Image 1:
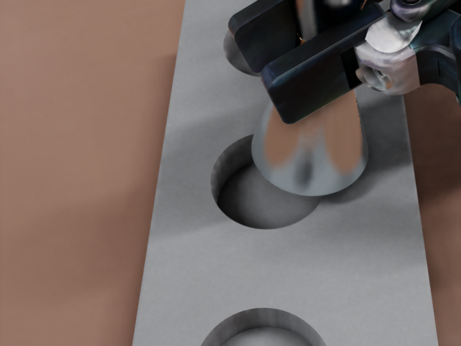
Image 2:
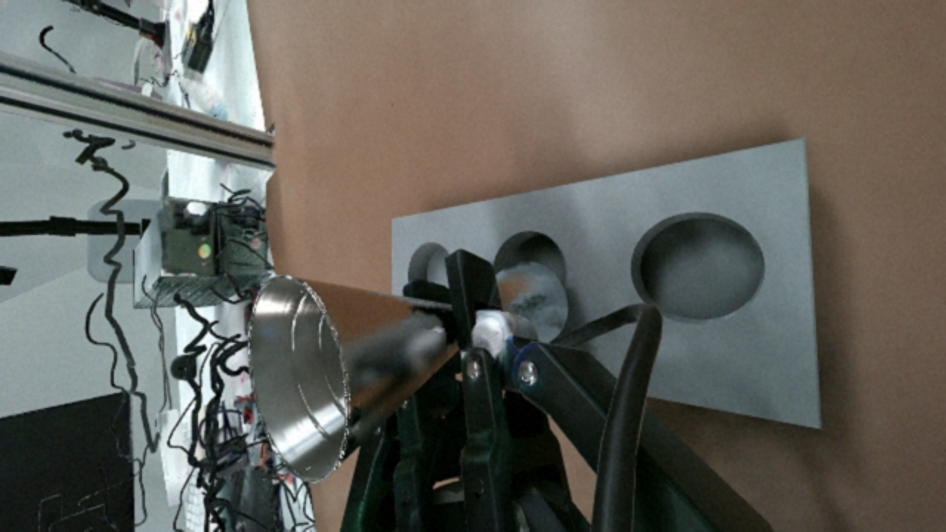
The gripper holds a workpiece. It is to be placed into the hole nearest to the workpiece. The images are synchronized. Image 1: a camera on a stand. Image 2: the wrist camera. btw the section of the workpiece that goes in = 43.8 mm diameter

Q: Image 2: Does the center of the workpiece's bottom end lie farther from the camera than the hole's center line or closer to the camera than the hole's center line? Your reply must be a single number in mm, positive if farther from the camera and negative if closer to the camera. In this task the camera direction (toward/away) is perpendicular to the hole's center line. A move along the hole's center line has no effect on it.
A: -5

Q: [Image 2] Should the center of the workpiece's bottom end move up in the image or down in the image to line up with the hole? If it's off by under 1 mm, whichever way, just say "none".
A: up

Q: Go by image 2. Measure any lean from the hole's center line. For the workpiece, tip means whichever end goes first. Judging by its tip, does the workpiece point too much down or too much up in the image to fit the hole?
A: up

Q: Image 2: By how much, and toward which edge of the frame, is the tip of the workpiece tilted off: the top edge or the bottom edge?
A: 4.5° toward the top edge

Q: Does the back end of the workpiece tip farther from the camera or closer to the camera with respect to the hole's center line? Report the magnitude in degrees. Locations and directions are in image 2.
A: closer, 1.3°
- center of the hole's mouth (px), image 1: (268, 177)
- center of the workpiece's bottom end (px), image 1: (309, 148)
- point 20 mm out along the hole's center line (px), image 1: (264, 147)
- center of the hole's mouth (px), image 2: (526, 272)
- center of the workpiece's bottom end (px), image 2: (526, 303)
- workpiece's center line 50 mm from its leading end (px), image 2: (466, 322)
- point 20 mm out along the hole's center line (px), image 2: (506, 272)
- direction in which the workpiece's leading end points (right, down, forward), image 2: [0.60, -0.05, 0.80]
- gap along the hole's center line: 11 mm
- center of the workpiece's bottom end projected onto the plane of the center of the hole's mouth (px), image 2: (536, 302)
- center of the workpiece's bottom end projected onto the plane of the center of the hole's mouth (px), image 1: (309, 164)

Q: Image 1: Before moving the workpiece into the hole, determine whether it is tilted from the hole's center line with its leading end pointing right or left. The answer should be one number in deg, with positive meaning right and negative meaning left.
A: -4.5

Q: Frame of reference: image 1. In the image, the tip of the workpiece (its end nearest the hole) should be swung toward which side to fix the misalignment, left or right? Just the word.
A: right
